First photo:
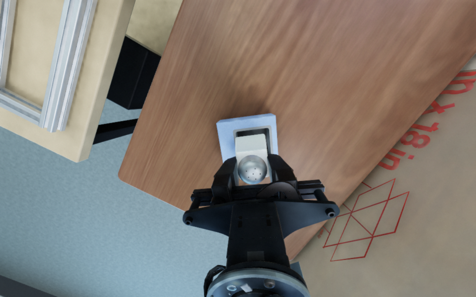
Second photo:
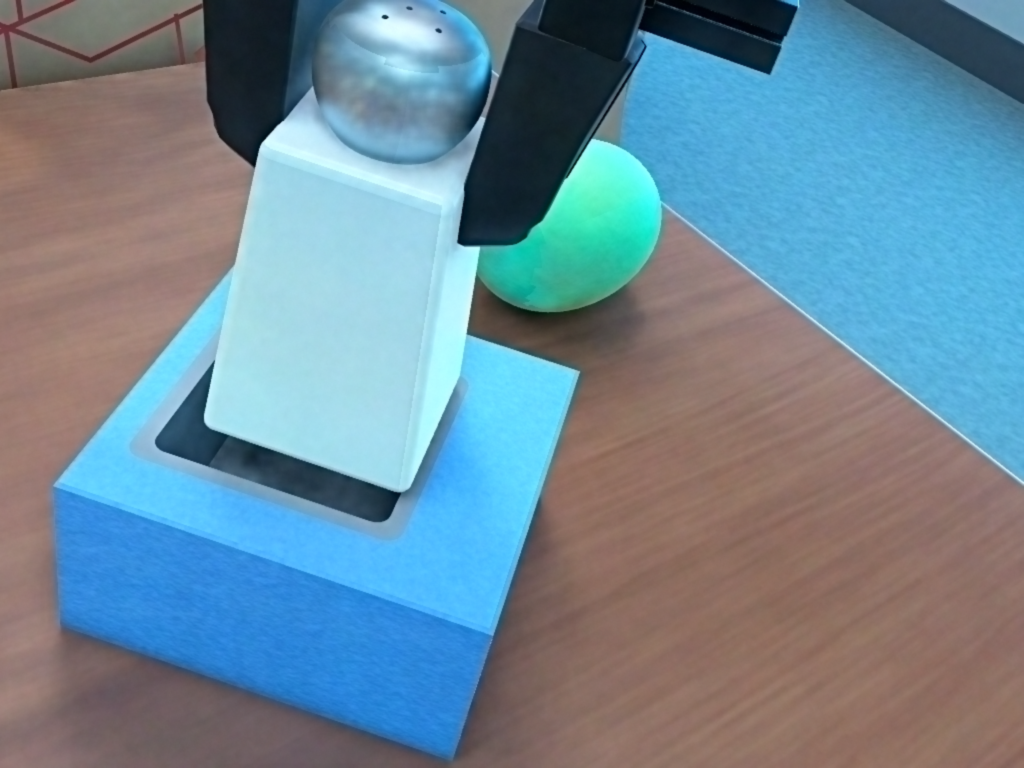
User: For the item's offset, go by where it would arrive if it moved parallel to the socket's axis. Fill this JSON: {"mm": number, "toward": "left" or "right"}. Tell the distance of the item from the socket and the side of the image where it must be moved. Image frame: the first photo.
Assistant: {"mm": 3.6, "toward": "right"}

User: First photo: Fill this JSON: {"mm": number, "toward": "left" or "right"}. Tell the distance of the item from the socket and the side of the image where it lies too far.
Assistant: {"mm": 3.6, "toward": "left"}

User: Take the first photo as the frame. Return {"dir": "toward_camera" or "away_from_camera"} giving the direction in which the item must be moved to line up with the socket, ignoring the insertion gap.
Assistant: {"dir": "toward_camera"}
